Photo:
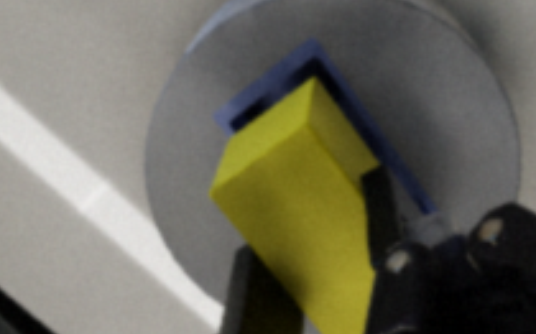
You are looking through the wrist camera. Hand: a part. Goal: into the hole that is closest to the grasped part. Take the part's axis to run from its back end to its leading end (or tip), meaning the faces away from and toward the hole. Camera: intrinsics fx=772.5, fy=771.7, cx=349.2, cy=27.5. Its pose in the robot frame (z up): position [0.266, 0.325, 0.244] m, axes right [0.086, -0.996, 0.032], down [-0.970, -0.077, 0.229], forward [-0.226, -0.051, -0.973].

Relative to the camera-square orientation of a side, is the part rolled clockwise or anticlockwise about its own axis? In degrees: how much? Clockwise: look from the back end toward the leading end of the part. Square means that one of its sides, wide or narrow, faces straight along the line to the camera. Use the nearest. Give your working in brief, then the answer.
Across its leading end, its midline runs from (289, 216) to (380, 163)
Square to the camera, that would run from (279, 189) to (388, 191)
So it's rolled about 35° anticlockwise
Answer: anticlockwise, 35°
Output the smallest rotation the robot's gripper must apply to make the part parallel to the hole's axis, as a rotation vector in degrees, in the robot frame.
[1, 5, 0]
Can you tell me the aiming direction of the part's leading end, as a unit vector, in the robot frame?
[0.09, -0.01, -1.00]
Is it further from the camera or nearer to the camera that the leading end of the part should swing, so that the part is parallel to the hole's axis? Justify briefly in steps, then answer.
If it were straight, the part would be seen about 25° from end-on
It's seen about 30° from end-on
Its back end leans 30 - 25 = 5° further from the camera, so its leading end points nearer to the camera
Answer: further
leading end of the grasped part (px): (334, 190)
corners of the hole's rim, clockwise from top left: (223, 117), (317, 55), (441, 228), (350, 284)
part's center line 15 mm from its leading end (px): (333, 220)
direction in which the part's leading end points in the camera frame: [-0.01, -0.31, 0.95]
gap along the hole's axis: 10.4 mm
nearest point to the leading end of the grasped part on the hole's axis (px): (335, 189)
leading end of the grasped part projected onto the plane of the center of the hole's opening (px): (333, 174)
